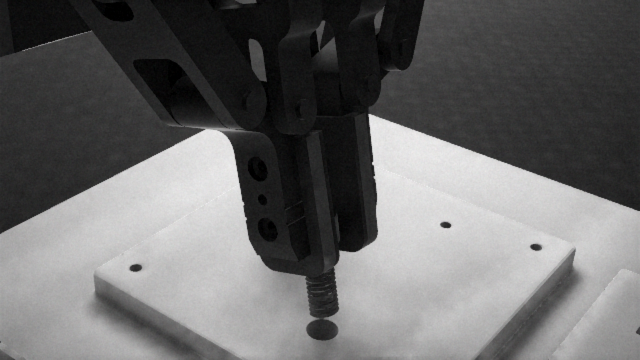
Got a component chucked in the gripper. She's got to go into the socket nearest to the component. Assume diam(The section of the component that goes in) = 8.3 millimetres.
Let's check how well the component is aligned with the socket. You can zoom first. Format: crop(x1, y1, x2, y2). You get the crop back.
crop(280, 240, 390, 350)
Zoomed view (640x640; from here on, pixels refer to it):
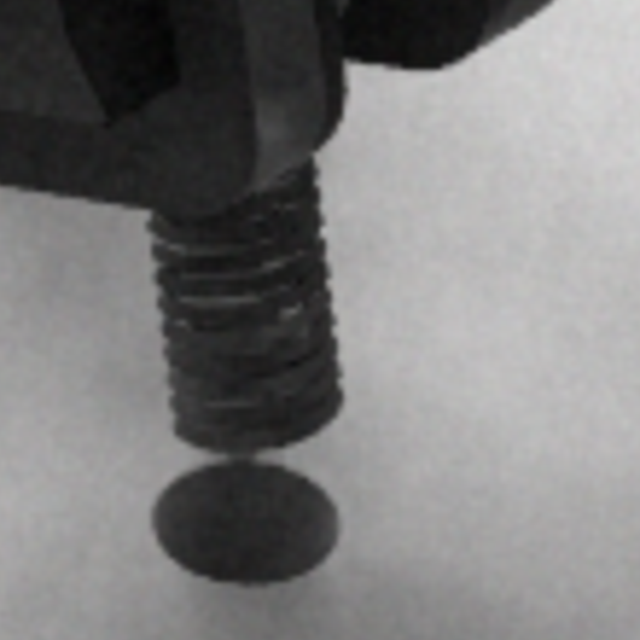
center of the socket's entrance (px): (246, 521)
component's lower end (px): (259, 417)
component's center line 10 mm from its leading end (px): (236, 223)
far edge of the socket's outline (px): (250, 461)
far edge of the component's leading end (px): (264, 381)
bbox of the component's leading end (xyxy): [173, 381, 345, 455]
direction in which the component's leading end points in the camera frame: [0.11, 0.96, 0.27]
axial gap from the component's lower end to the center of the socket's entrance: 7 mm
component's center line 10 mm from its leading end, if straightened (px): (268, 249)
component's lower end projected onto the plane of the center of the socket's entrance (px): (253, 523)
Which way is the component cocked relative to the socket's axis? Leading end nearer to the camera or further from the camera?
nearer
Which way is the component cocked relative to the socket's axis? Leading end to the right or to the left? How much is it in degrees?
9° right
